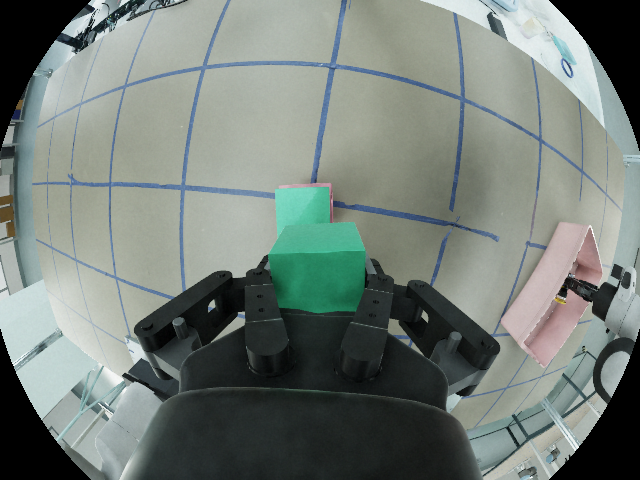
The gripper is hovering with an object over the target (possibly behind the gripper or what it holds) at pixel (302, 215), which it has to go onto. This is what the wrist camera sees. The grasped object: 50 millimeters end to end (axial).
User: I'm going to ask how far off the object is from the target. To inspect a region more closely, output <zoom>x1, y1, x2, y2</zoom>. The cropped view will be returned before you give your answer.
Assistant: <zoom>220, 160, 380, 320</zoom>
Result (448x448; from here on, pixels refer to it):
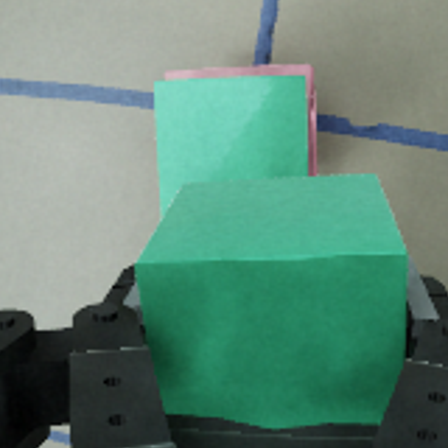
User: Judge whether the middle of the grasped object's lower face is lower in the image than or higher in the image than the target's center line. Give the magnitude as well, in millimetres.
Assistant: 23.1 mm lower
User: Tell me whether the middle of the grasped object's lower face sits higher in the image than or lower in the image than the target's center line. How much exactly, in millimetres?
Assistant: 23.1 mm lower
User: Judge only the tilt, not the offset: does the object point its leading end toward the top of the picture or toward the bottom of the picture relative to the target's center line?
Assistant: Up
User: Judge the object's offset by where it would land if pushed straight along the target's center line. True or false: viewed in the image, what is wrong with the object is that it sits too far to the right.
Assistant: True
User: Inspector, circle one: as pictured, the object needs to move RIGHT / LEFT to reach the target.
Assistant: Left
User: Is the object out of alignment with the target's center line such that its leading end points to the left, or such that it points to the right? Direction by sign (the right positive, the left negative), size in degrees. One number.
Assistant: 0
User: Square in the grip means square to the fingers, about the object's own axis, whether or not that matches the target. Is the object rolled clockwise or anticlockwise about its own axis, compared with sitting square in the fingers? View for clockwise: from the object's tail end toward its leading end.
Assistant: Anticlockwise
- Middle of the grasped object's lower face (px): x=284, y=264
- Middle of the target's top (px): x=231, y=156
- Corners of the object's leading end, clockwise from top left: x=181, y=182, x=376, y=172, x=377, y=337, x=201, y=344
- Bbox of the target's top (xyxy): [152, 74, 309, 235]
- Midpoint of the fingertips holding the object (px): x=282, y=294
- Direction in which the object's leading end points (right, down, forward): [0.03, -0.35, 0.94]
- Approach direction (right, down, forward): [0.03, -0.23, 0.97]
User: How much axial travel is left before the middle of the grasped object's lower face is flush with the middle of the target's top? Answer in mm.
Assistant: Hard to tell from nearly end-on: roughly 22 to 43 mm. A side view would settle it.
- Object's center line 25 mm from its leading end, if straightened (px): x=280, y=296
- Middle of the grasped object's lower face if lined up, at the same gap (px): x=214, y=175
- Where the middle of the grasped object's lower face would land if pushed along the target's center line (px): x=287, y=229
